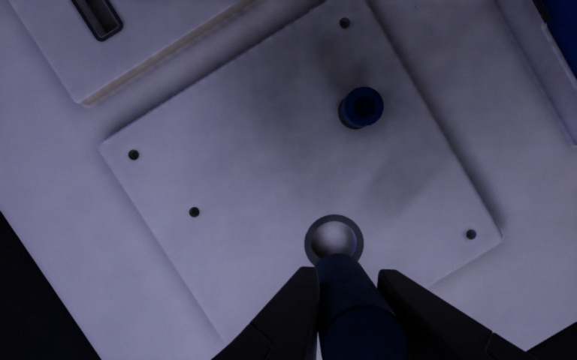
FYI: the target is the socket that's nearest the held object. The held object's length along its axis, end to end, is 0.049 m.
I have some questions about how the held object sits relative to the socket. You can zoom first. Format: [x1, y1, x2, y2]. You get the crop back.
[230, 130, 460, 360]
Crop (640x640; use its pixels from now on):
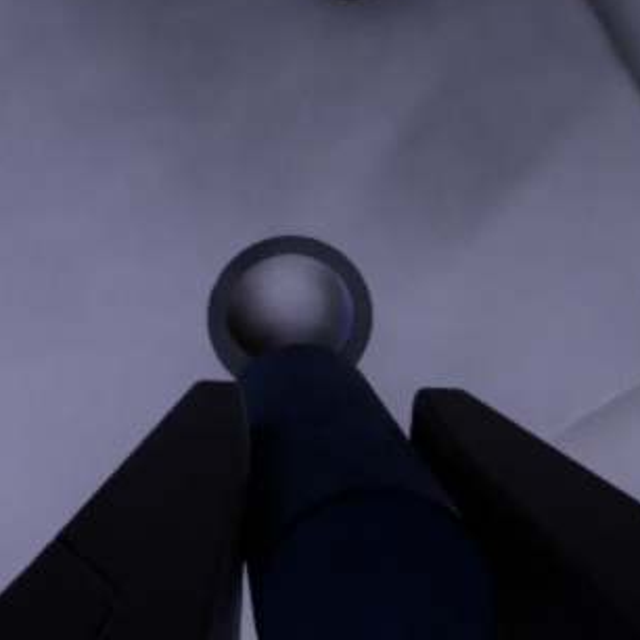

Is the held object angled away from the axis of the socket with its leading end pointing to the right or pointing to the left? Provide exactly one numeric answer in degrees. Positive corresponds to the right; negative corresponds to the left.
1.5

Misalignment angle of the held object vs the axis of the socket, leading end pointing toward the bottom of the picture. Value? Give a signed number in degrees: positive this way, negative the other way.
3.0

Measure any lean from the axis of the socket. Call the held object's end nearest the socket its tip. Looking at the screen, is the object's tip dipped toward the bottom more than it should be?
Yes

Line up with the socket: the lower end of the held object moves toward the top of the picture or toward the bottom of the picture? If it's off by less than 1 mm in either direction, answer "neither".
Up

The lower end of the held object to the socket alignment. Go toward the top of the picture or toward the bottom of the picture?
Up
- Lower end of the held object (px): [300, 417]
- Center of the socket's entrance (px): [290, 317]
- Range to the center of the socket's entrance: 16.2 cm
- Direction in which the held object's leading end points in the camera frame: [0.01, -0.02, 1.00]

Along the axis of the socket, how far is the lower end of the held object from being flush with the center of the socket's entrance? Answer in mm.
Can't tell exactly when looking along the axis: probably 28 to 46 mm. A side view would settle it.
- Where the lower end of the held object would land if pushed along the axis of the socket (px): [269, 343]
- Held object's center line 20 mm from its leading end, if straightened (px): [329, 485]
